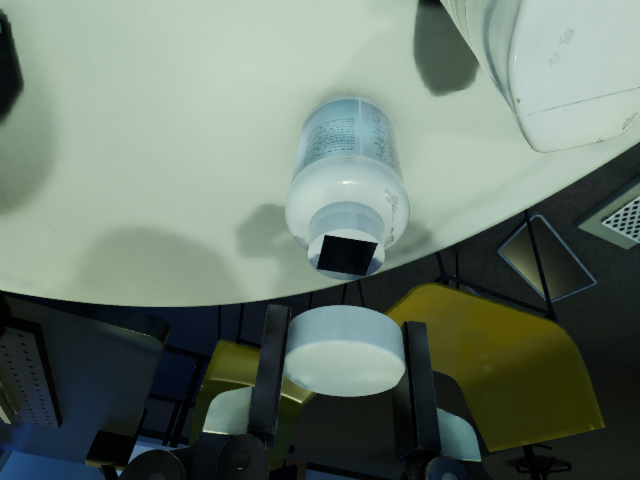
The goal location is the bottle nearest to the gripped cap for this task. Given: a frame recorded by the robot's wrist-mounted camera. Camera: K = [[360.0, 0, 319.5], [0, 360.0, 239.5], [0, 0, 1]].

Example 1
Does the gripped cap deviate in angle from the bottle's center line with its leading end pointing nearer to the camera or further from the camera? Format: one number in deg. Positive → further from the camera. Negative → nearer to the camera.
0

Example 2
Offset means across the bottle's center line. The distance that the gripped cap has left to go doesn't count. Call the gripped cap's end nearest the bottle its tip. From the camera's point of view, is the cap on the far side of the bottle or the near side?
The far side

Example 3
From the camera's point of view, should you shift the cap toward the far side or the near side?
The near side

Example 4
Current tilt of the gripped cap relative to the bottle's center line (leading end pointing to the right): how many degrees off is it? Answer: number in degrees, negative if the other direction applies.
0
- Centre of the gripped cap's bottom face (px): [343, 338]
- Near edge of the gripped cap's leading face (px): [343, 305]
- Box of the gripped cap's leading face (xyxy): [286, 305, 402, 364]
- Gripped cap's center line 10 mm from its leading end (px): [343, 366]
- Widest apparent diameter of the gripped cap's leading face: 116 px
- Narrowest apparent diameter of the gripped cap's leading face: 59 px
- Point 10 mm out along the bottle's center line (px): [345, 276]
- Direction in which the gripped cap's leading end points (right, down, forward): [0.06, -0.71, 0.70]
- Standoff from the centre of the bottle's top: 35.4 mm
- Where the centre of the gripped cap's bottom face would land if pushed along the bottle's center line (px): [344, 260]
